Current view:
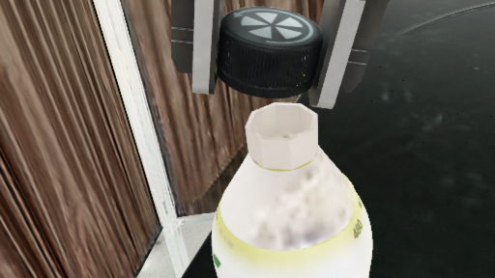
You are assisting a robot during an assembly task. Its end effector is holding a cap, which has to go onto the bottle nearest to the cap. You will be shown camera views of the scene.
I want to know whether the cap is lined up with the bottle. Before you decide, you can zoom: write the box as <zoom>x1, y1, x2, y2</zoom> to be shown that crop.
<zoom>170, 0, 390, 220</zoom>
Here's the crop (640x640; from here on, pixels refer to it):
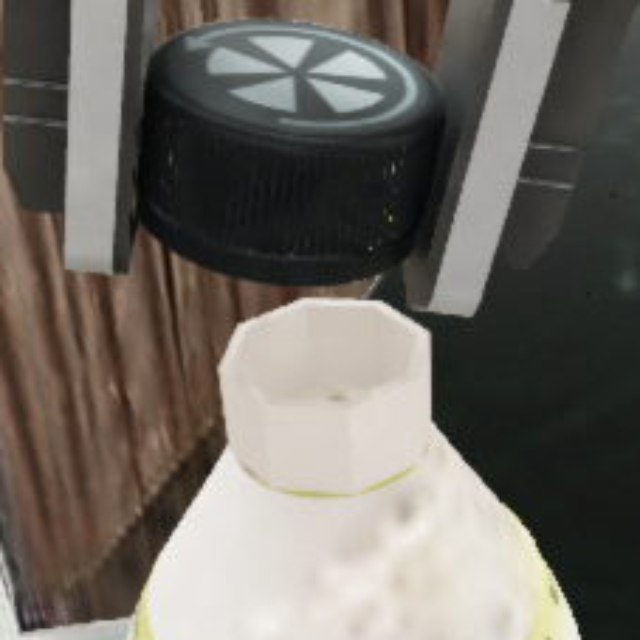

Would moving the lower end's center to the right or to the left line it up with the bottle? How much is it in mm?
4.0 mm right

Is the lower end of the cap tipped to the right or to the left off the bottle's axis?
Left

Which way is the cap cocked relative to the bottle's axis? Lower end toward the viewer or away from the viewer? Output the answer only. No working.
Away

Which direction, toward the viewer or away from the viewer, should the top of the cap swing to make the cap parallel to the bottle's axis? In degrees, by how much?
3 degrees away

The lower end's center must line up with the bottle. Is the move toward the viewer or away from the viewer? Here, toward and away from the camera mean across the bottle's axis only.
Away

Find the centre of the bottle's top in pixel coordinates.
[325, 349]

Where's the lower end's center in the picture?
[277, 210]

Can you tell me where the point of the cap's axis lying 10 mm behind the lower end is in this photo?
[289, 127]

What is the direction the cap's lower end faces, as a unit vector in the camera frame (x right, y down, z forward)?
[-0.10, 0.79, 0.60]

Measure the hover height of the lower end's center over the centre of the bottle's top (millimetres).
20.9

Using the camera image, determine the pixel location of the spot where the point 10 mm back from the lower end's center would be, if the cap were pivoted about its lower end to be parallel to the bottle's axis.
[268, 125]

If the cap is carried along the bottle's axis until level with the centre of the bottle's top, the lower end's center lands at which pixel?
[293, 368]

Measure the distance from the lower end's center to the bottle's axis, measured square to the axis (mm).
5.3
